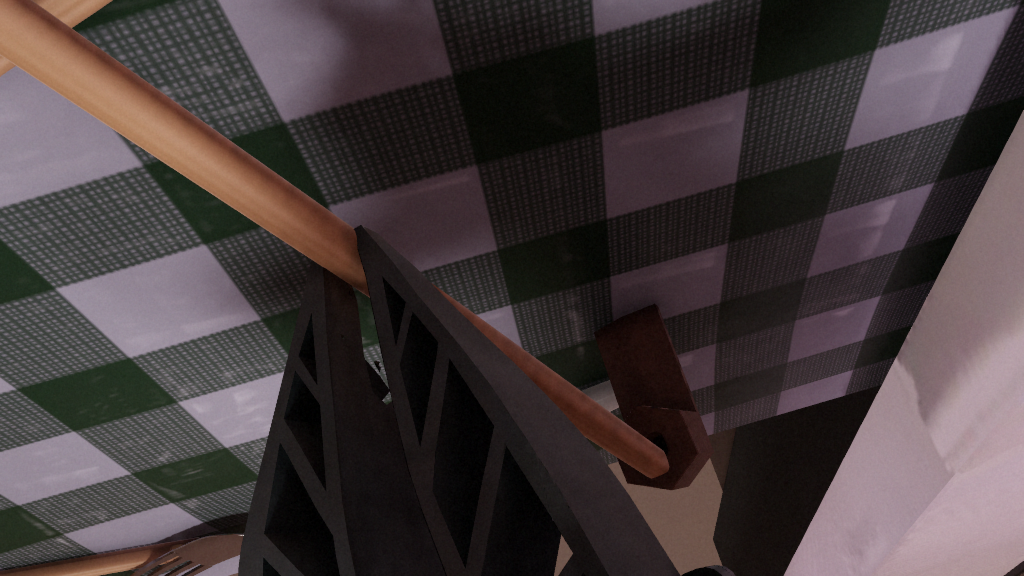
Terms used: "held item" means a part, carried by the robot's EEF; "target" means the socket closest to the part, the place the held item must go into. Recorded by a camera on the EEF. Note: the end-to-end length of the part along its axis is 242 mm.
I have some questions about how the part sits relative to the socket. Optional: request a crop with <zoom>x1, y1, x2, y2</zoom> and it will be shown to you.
<zoom>630, 420, 740, 530</zoom>
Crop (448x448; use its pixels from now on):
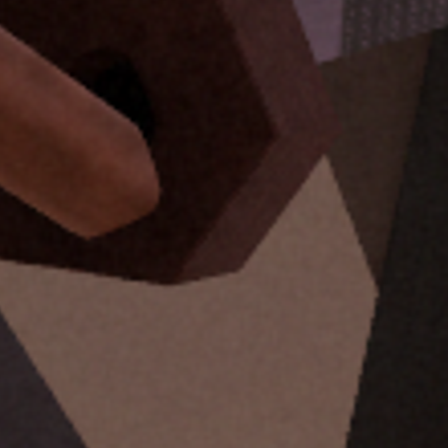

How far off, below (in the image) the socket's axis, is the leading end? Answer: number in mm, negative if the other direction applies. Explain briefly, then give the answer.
Leading end at (110, 182), socket at (93, 110)
Gap along the axis ≈ 11.2 mm
Pushed straight in, it lands at (155, 177)
Its miss has a component of 66.9 px toward the bottom of the picture
Scale that way ≈ 16.91 px/mm
Offset = 66.9 / 16.91 = 4.0 mm
So: 4.0

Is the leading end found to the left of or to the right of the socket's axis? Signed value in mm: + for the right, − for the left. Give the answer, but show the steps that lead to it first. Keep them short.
Leading end at (110, 182), socket at (93, 110)
Gap along the axis ≈ 11.2 mm
Pushed straight in, it lands at (155, 177)
Its miss has a component of 61.0 px to the right
Scale that way ≈ 16.38 px/mm
Offset = 61.0 / 16.38 = 3.7 mm
So: 3.7

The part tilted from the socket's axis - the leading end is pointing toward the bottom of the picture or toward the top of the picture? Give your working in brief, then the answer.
Leading end at (110, 182)
10 mm back along its center line: (46, 139)
If it were straight, that would be at (66, 187)
The difference has a component of 48.2 px toward the top of the picture
At about 18.41 px/mm, that's 48.2 / 18.41 = 2.6 mm
Its tail end leans asin(2.6 / 10) = 15° that way, so its leading end points toward the bottom of the picture
So: down

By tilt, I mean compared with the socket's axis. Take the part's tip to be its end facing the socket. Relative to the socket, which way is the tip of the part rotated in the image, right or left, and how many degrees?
Right, 7 degrees
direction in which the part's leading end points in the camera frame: [0.47, 0.38, 0.80]
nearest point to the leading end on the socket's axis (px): (45, 112)
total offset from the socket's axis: 5.4 mm
